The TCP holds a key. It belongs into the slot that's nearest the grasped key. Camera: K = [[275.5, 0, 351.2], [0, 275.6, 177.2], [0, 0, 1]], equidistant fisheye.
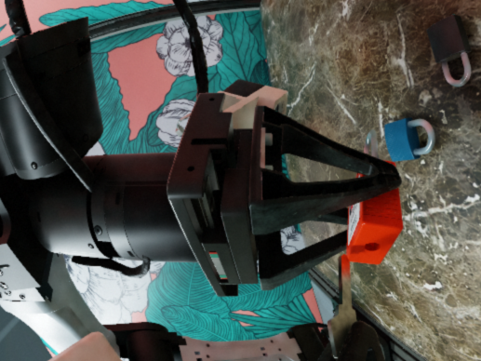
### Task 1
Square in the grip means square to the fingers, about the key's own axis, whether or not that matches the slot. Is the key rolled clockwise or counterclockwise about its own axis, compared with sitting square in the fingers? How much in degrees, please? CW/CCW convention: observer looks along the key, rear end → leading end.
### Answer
Unclear from this view: somewhere between 12 deg clockwise and 20 deg counterclockwise. A closer look or another angle would help.

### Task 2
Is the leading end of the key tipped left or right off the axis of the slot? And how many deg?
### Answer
Left, 4 deg

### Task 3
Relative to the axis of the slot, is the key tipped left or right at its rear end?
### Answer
Right

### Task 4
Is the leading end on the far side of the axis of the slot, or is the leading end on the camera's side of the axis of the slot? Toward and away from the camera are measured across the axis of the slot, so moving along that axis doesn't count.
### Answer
Far side

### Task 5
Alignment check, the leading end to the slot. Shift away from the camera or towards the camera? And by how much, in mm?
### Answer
Towards, 6 mm

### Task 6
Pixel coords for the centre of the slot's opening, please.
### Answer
(372, 246)

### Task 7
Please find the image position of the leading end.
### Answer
(343, 254)

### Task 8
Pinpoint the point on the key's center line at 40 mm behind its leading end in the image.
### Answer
(346, 329)

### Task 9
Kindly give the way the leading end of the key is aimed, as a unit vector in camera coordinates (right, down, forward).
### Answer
[-0.05, -0.69, 0.72]

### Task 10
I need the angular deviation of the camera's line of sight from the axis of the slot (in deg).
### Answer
59 deg

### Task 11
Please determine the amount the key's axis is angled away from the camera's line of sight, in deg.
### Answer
60 deg

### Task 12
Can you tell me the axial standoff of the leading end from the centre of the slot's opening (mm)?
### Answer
2 mm

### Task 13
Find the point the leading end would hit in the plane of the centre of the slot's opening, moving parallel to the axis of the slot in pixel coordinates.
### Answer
(343, 252)

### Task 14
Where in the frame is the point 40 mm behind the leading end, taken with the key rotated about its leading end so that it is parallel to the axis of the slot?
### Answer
(340, 329)
